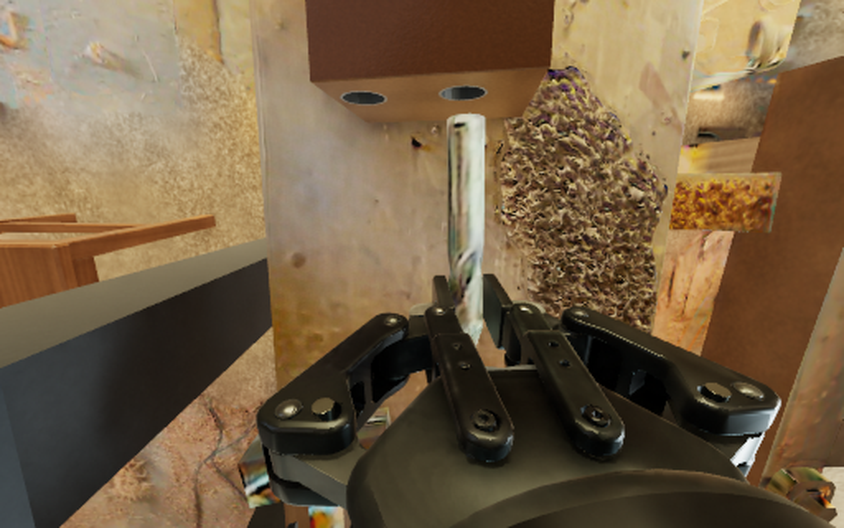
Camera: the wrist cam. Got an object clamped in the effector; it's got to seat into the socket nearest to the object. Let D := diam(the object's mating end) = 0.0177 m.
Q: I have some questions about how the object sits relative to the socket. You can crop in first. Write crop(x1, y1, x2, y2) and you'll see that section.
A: crop(350, 10, 570, 230)
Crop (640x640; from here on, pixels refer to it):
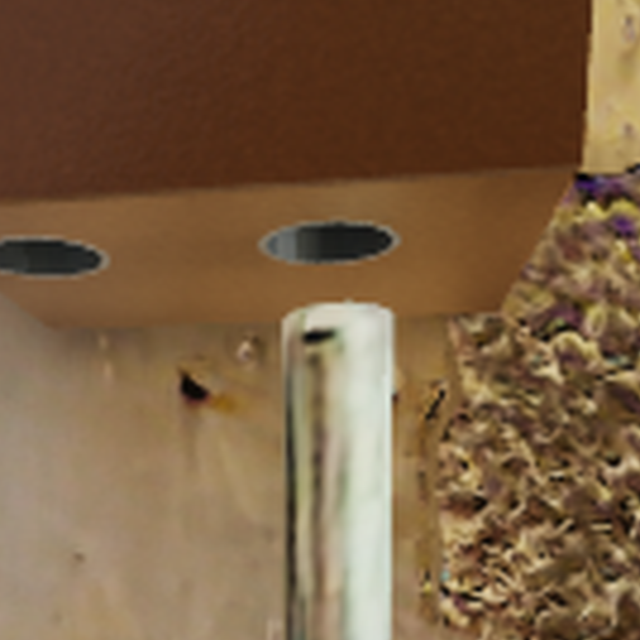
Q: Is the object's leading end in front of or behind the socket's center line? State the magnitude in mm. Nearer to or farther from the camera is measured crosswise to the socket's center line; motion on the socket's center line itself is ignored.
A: Unclear from this view: probably between 6.0 mm in front and 5.0 mm behind. A closer look or another angle would help.
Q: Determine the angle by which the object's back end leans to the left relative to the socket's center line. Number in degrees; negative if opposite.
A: -1
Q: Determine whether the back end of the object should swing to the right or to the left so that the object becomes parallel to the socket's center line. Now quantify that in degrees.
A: 1° left
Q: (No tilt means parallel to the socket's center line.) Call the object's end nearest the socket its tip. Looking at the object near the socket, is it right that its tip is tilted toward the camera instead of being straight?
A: No
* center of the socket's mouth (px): x=328, y=244
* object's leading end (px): x=337, y=320
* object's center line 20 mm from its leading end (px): x=337, y=447
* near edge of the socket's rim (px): x=328, y=223
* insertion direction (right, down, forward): [0.00, -0.98, -0.19]
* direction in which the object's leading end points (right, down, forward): [-0.01, -0.99, -0.12]
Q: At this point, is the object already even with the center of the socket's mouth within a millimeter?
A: no
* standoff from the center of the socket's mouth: 11.3 mm
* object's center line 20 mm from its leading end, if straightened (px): x=335, y=448
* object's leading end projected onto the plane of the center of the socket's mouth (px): x=339, y=245
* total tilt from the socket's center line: 4°
